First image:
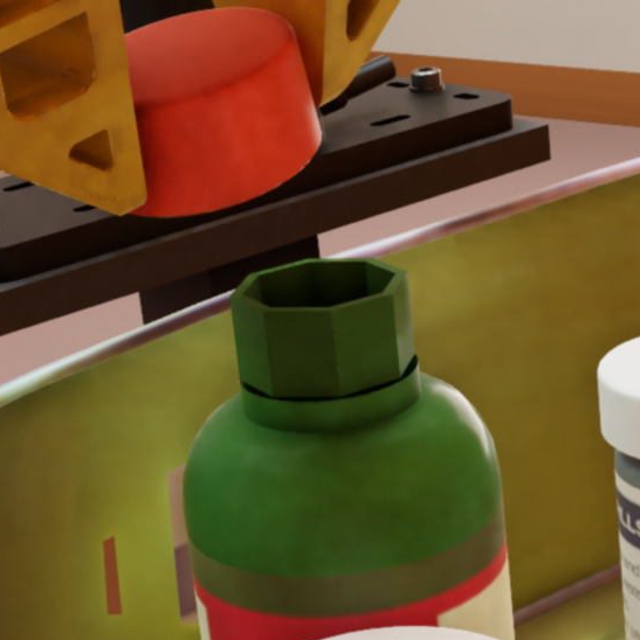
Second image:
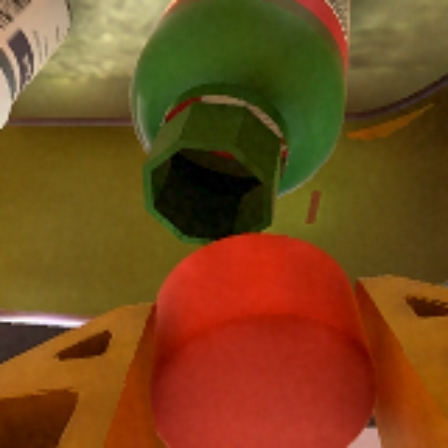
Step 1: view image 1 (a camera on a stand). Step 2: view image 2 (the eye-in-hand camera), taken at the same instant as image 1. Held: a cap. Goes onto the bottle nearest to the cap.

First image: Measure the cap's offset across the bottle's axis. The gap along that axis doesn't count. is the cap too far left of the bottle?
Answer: yes
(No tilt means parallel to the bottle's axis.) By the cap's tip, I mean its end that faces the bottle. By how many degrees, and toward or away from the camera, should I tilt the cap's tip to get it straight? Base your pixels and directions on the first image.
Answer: 11 degrees, toward the camera.
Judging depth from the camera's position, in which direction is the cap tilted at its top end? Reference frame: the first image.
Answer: Toward the camera's position
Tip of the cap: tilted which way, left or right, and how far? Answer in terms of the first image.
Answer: 8° to the right
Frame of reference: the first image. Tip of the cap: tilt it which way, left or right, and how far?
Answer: 8° to the left
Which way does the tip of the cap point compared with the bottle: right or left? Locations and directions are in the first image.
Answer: Right
